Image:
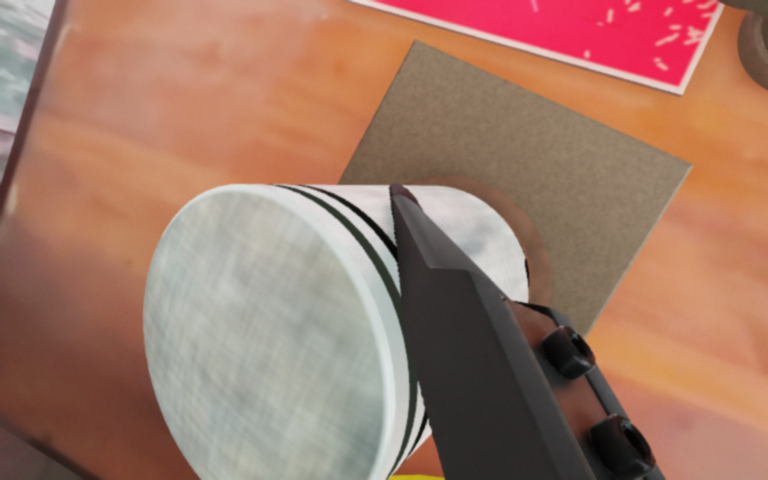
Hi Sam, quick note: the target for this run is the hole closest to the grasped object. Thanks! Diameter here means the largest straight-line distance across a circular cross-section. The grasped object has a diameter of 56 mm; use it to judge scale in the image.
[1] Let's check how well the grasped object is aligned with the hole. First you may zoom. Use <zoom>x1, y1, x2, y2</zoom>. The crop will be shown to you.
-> <zoom>120, 10, 590, 480</zoom>
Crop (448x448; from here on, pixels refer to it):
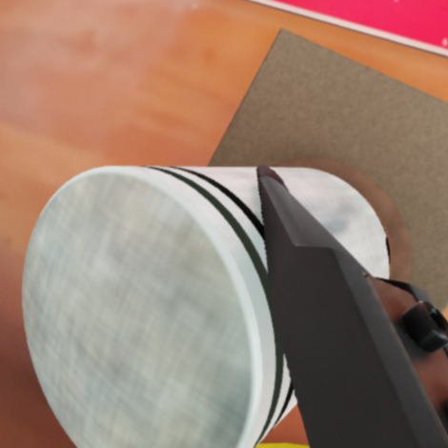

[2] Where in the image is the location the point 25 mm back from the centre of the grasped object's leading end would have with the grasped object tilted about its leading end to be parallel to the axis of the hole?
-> [281, 266]

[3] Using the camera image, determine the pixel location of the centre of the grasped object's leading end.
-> [297, 260]

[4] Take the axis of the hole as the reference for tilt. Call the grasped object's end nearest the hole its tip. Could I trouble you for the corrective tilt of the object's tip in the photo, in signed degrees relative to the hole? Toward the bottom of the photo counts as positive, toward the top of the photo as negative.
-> +7°

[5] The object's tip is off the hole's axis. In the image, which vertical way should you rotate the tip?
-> Down

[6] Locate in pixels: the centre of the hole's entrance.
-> [304, 257]

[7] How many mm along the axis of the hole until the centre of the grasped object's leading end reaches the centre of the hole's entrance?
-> Can't tell exactly when looking along the axis: probably 4 to 20 mm. A look from the side would settle it.

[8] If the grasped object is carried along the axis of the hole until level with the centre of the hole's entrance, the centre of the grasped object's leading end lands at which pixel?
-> [304, 257]

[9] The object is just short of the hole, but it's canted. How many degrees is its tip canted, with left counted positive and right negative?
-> -17°
